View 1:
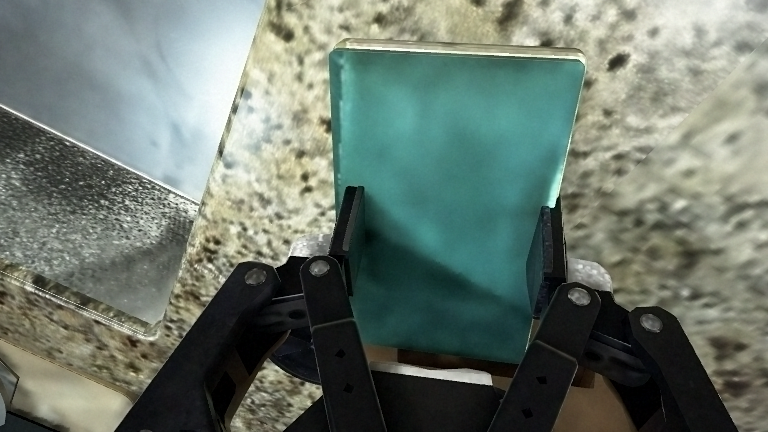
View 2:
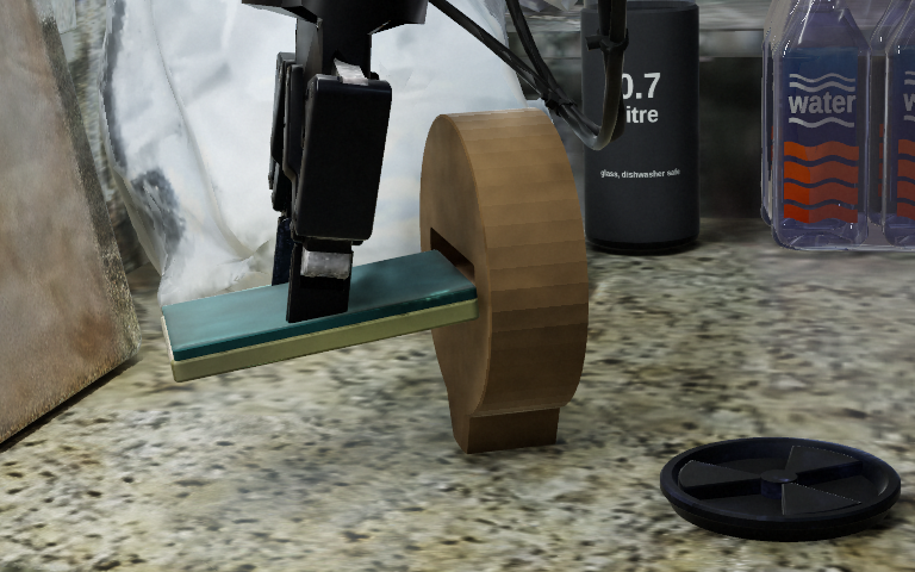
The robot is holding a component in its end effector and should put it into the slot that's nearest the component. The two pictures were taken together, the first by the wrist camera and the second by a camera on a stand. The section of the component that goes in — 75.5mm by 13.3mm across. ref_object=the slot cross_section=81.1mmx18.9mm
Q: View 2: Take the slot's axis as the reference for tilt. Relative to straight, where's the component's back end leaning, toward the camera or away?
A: It's leaning away from the camera.
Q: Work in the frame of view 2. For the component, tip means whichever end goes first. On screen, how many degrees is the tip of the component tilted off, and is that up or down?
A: 7°, up
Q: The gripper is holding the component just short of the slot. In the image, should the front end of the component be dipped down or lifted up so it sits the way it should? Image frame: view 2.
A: down
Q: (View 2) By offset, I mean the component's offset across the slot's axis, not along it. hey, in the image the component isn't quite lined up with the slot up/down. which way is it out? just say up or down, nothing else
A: down
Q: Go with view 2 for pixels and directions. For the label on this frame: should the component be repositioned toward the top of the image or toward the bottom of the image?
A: Top
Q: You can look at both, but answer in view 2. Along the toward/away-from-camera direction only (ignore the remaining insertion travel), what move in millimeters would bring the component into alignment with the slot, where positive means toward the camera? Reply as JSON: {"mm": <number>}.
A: {"mm": -24}
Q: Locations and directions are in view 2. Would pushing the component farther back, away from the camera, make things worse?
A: No
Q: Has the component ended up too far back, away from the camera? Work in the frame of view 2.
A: No
